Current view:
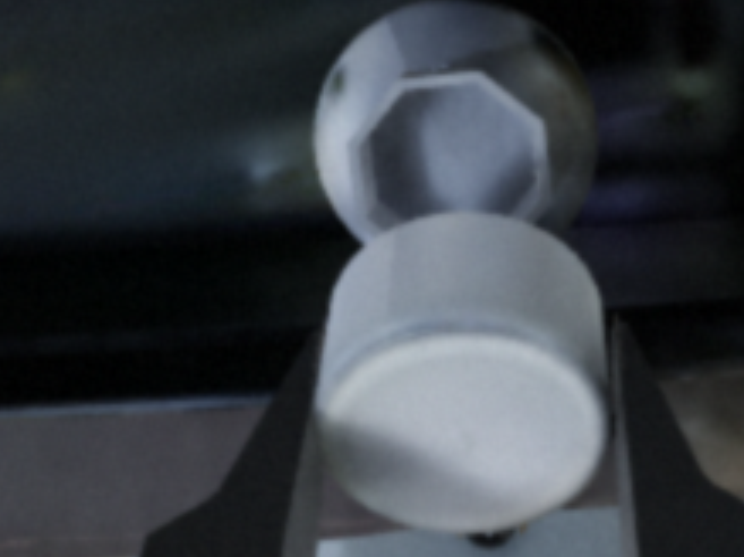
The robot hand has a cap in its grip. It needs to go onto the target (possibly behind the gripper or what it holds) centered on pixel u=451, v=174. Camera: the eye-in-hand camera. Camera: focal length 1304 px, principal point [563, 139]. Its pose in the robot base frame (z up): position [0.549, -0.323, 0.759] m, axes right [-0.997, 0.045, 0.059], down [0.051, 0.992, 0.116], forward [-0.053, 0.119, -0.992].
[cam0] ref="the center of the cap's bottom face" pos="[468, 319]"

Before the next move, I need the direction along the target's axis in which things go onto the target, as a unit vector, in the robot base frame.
[0.00, 0.00, -1.00]
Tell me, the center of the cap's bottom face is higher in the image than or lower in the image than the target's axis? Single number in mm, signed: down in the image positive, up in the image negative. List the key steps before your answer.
Leading end at [468, 319], target at [451, 174]
Gap along the axis ≈ 17.9 mm
Pushed straight on, it lands at [470, 284]
Its miss has a component of 110.7 px down in the image
Scale that way ≈ 7.58 px/mm
Offset = 110.7 / 7.58 = 14.6 mm
Answer: 14.6
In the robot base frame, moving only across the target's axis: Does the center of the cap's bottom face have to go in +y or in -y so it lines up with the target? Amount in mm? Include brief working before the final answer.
Move right ≈ -2.3 mm, along [-1.00, 0.04, 0.00]
Move down in the image ≈ -14.6 mm, along [0.04, 1.00, 0.00]
y: -2.3 × 0.04 + -14.6 × 1.0 = -14.7 mm
Answer: -y, 14.7 mm
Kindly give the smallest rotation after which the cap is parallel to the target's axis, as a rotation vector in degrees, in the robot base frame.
[28, -1, 0]
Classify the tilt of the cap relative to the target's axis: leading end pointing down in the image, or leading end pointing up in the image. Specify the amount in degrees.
Up, 28 degrees
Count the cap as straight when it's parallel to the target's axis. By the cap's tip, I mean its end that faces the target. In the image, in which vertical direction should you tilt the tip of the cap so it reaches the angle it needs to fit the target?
Down
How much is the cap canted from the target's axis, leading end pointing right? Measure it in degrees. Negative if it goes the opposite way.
-1
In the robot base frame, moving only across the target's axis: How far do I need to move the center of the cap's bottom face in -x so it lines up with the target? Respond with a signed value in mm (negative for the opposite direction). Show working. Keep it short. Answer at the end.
Move right ≈ -2.3 mm, along [-1.00, 0.04, 0.00]
Move down in the image ≈ -14.6 mm, along [0.04, 1.00, 0.00]
x: -2.3 × -1.0 + -14.6 × 0.04 = 1.7 mm
Answer: -1.7
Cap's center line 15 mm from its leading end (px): [468, 413]
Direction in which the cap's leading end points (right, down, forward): [-0.06, -0.56, 0.82]
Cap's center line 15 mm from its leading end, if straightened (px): [466, 355]
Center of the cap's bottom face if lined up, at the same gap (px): [447, 196]
